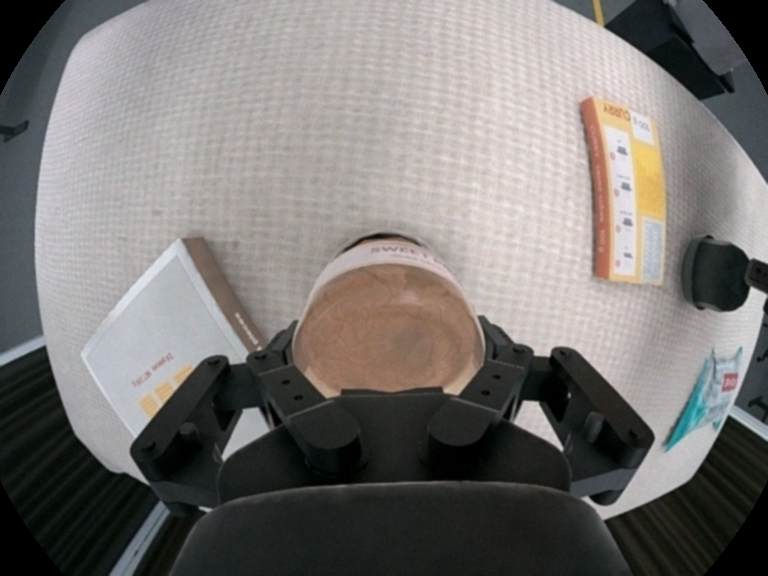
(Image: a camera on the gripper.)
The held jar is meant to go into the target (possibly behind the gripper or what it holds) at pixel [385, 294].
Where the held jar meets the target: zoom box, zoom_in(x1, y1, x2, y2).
zoom_in(290, 200, 570, 480)
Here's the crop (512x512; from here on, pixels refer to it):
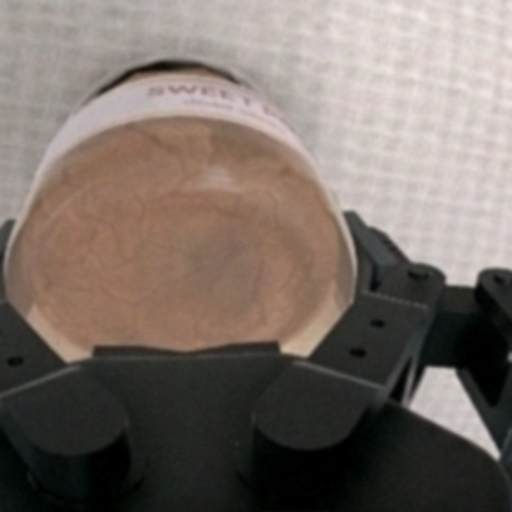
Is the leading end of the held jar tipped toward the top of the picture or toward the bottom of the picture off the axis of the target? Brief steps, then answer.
Leading end at (178, 181)
50 mm back along its center line: (180, 283)
If it were straight, that would be at (181, 230)
The difference has a component of 55.7 px toward the bottom of the picture
At about 3.94 px/mm, that's 55.7 / 3.94 = 14.1 mm
Its back end leans asin(14.1 / 50) = 16° that way, so its leading end points toward the top of the picture
Answer: Up
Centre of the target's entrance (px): (175, 173)
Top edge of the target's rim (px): (175, 60)
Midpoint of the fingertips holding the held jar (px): (181, 242)
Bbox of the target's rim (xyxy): [64, 60, 284, 276]
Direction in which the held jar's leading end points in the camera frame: [0.00, -0.46, 0.89]
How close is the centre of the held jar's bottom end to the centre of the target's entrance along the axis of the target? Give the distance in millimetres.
Hard to tell from nearly end-on: about 2 to 22 mm. A side view would settle it.
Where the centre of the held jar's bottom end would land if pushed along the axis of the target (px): (178, 172)
